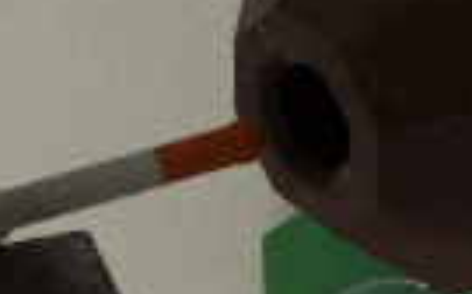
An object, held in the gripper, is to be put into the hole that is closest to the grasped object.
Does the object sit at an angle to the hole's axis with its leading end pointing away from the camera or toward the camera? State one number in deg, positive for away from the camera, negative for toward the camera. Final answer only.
-8
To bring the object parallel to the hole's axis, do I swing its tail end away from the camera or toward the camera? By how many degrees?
8 degrees toward
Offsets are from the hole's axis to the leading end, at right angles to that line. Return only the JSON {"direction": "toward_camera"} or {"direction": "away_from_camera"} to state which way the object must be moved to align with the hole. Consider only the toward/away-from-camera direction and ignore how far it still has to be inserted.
{"direction": "toward_camera"}
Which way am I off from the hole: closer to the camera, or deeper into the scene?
Deeper into the scene.
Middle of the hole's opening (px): (302, 121)
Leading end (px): (261, 136)
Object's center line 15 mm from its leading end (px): (126, 175)
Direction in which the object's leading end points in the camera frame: [0.94, -0.24, 0.25]
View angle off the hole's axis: 58 degrees
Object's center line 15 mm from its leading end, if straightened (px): (139, 188)
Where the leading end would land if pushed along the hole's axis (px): (283, 127)
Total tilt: 10 degrees
